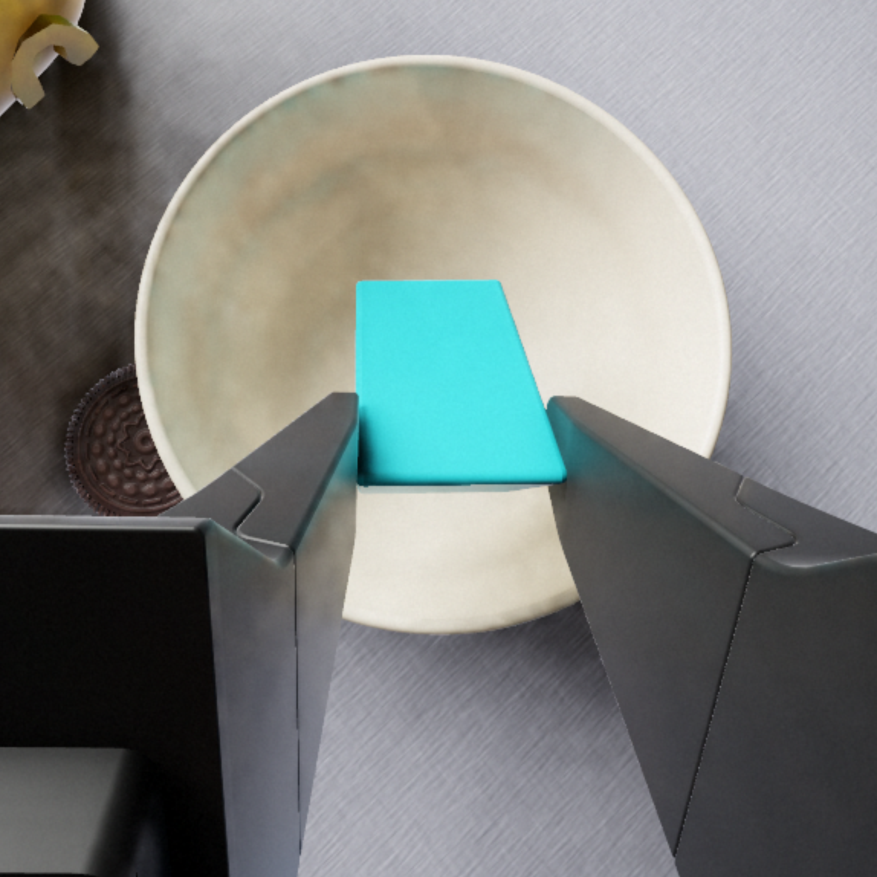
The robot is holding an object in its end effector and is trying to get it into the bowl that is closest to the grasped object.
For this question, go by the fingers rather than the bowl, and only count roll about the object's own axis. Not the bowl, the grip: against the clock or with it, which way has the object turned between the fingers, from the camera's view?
against
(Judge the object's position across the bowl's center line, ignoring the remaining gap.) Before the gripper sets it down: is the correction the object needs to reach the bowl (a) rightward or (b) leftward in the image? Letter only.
a
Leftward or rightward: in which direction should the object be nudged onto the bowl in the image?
Rightward
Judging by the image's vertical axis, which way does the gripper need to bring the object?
Up
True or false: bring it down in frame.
False
